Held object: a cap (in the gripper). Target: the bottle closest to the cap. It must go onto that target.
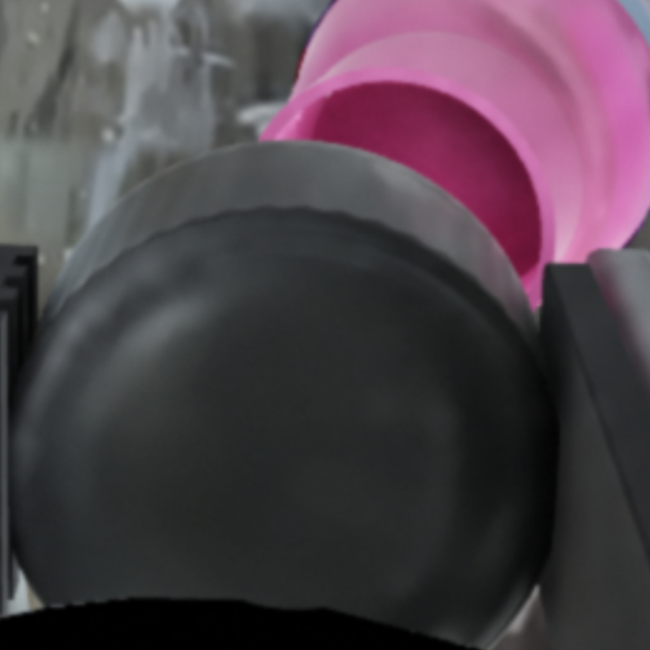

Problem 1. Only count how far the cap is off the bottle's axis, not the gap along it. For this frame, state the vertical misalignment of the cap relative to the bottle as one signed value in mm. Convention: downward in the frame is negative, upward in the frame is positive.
-2.3 mm

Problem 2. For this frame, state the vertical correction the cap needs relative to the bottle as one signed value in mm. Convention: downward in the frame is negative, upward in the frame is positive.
+2.3 mm

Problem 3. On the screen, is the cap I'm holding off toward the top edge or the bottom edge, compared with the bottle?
bottom

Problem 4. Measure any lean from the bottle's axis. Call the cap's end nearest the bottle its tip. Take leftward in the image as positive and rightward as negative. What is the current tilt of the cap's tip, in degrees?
15°

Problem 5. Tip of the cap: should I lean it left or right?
Right.
